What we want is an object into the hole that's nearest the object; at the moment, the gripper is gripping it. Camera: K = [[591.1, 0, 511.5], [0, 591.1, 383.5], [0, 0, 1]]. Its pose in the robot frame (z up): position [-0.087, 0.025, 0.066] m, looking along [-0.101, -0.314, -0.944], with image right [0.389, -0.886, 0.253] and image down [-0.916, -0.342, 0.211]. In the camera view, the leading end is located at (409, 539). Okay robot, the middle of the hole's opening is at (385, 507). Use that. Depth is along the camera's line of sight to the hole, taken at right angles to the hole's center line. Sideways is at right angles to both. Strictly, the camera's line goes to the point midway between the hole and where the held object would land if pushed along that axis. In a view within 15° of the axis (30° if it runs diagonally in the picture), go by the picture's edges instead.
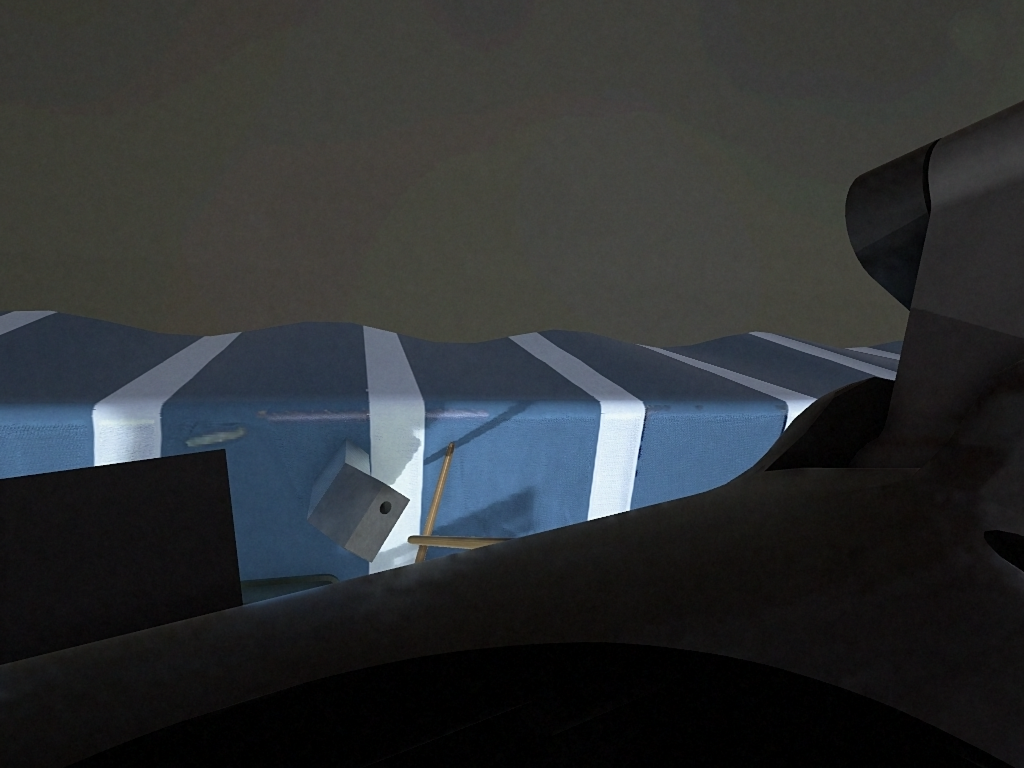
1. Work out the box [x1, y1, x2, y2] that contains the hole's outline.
[379, 501, 391, 514]
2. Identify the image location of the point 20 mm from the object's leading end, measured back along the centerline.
(437, 541)
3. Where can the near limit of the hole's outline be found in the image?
(380, 504)
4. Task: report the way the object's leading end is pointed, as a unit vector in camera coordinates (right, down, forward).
[-0.70, 0.15, 0.70]
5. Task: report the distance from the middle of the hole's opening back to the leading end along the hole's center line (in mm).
10
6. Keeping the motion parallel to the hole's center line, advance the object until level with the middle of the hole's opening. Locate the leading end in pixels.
(397, 531)
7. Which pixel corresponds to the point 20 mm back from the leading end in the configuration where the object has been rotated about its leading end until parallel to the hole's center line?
(435, 555)
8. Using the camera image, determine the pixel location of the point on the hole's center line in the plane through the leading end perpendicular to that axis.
(397, 514)
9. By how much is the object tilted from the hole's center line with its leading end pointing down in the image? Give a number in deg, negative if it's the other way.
16
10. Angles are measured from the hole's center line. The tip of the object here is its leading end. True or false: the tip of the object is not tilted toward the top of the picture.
True
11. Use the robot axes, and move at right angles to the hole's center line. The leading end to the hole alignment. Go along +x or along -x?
+x
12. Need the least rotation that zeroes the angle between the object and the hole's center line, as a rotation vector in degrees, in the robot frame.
[1, -16, -7]
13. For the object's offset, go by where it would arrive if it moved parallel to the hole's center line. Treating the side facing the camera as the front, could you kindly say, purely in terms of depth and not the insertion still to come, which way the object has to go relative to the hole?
Toward the front
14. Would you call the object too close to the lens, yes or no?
No
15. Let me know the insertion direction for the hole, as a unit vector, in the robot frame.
[-0.20, 0.40, -0.89]
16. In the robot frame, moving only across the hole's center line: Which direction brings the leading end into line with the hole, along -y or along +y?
+y
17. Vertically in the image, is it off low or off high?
Low
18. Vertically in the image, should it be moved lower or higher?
Higher
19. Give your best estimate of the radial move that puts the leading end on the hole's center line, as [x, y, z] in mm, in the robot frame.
[10.1, 9.5, 2.0]
